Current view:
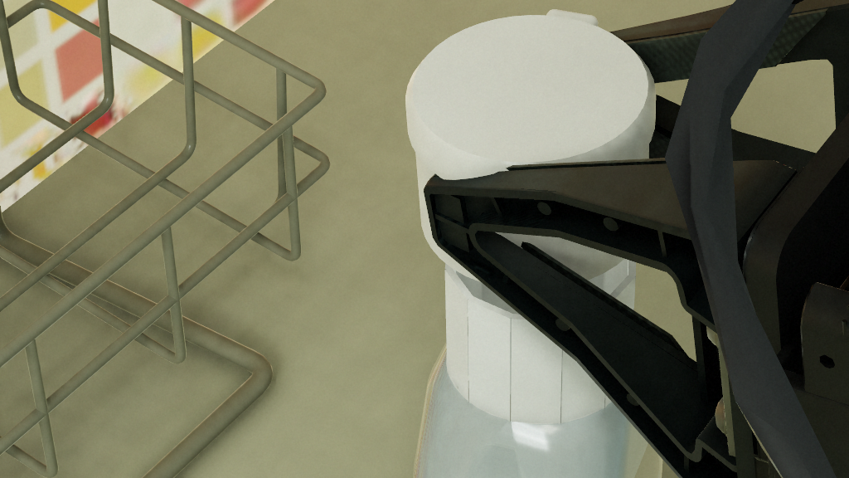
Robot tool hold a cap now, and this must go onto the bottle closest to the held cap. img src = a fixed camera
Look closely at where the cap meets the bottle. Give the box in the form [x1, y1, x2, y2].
[310, 20, 680, 390]
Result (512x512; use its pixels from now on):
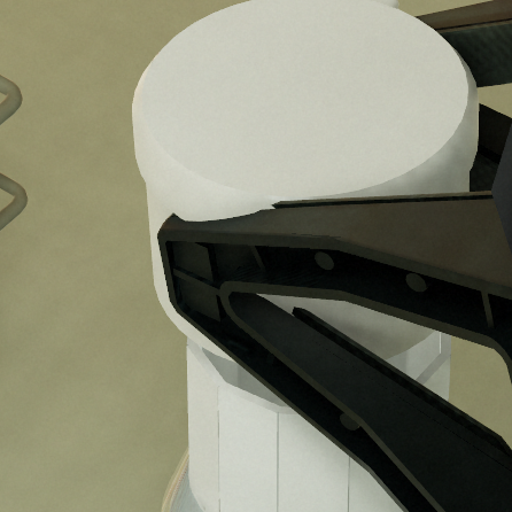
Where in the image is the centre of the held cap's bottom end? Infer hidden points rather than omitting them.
(310, 270)
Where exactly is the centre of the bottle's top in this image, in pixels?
(319, 327)
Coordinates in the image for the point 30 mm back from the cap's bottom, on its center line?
(304, 97)
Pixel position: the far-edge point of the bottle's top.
(320, 243)
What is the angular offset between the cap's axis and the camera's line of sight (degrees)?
48.2°
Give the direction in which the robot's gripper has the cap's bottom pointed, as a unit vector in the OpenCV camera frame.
[0.06, 0.74, 0.67]
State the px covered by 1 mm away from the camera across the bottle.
4.8
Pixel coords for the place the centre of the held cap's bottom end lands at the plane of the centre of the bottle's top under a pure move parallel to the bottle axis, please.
(309, 315)
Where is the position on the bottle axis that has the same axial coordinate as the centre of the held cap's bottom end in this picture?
(320, 282)
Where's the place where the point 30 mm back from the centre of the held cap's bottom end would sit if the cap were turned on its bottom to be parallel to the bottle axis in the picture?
(312, 91)
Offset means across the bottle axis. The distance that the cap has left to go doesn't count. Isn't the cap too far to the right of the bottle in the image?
No
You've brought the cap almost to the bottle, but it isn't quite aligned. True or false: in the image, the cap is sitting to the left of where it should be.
True
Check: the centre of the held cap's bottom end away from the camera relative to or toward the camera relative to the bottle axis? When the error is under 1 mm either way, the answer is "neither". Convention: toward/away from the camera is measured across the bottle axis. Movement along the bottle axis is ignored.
away
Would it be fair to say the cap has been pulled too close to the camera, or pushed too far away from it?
pushed
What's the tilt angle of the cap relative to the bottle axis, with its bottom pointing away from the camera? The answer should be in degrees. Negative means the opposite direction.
2.4
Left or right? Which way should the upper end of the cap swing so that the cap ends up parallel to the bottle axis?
right
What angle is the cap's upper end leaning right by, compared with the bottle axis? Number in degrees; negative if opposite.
-1.9
